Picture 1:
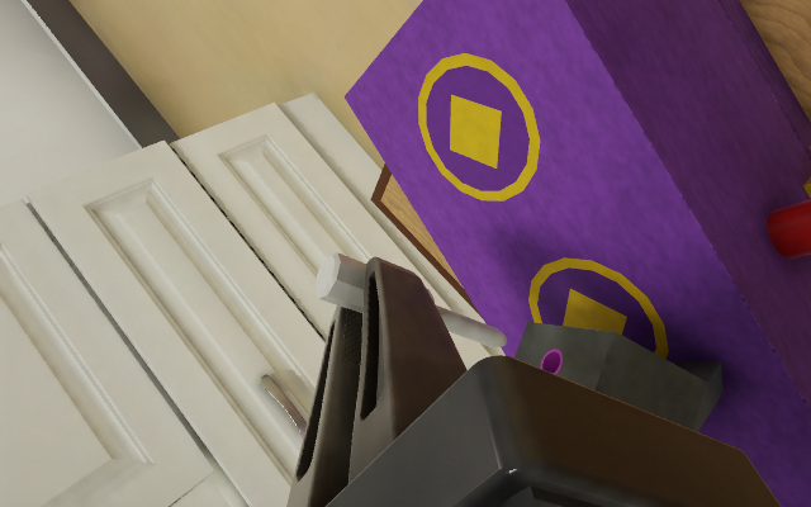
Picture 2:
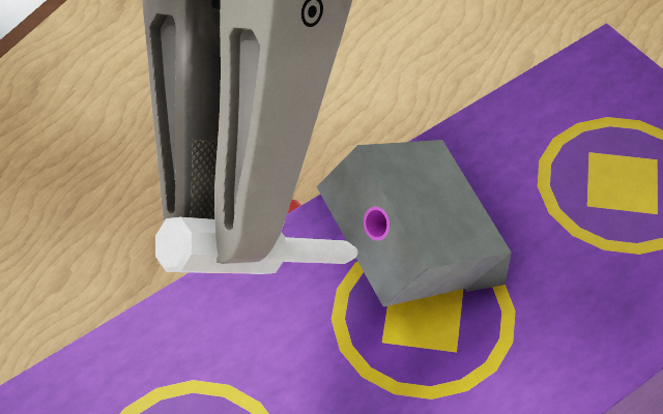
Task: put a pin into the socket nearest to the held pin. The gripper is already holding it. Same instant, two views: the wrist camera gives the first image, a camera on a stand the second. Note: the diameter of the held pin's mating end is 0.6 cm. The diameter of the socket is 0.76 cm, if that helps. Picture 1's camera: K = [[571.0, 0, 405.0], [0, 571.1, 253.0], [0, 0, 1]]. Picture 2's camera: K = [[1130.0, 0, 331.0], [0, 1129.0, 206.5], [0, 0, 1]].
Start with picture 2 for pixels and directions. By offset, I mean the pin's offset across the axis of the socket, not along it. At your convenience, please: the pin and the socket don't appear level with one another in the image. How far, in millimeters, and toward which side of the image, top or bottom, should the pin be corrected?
Toward the top, 6.8 mm

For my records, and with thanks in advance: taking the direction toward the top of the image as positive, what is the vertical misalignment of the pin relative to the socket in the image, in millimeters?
-6.8 mm

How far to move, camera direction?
2.7 mm away from the camera.

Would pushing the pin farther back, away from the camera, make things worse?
No

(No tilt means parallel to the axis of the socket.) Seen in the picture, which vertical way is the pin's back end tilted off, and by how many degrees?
Up, 8°

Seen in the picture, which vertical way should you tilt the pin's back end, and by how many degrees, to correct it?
Down, 8°

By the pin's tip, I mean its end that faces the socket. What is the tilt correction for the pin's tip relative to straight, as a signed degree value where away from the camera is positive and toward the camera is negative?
-2°

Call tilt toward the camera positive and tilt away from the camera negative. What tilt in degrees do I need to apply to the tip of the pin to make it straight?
+2°
